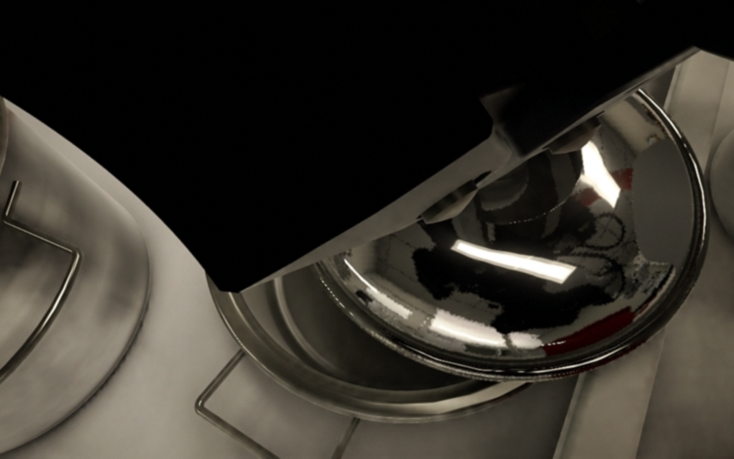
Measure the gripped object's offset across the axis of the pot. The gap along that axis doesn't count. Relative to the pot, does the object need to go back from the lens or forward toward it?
Forward toward the lens, 9.3 mm.
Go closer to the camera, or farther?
Closer.
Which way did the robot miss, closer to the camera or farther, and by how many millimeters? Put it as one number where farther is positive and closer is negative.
+9.3 mm
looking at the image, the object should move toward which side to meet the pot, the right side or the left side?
the left side
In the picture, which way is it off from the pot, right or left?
right
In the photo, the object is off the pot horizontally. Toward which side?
The right side
